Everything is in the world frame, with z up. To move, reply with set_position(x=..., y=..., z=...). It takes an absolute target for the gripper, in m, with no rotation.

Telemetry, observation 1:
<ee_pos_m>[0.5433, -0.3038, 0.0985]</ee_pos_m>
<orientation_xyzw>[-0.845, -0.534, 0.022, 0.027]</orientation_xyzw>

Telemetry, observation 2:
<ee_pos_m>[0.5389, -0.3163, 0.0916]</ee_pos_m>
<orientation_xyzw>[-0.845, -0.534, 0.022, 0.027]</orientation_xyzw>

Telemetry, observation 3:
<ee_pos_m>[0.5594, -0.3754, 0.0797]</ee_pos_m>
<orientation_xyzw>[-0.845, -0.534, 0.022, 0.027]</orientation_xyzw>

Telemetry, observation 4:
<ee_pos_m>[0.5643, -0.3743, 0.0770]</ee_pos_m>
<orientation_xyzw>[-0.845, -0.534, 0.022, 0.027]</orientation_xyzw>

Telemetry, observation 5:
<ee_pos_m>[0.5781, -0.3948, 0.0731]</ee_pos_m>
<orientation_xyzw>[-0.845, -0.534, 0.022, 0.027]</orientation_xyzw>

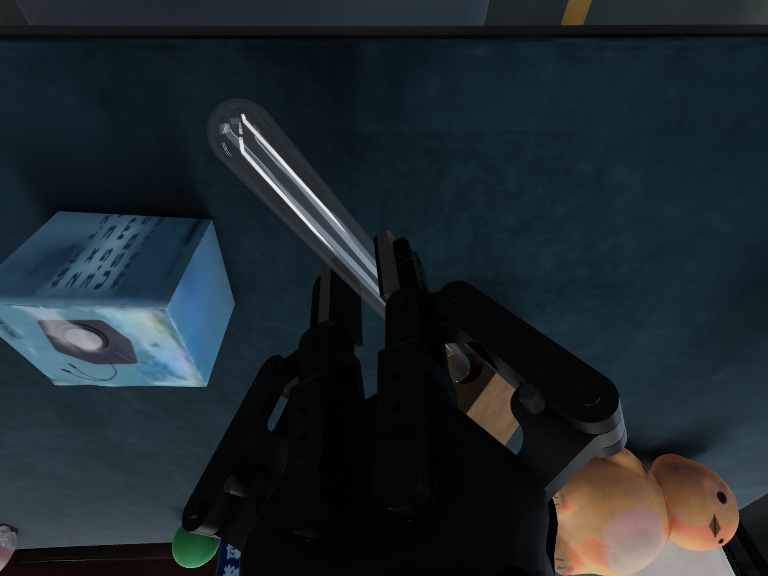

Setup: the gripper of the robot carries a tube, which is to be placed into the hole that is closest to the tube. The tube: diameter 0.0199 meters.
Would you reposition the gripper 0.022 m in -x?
set_position(x=0.5561, y=-0.3948, z=0.0731)
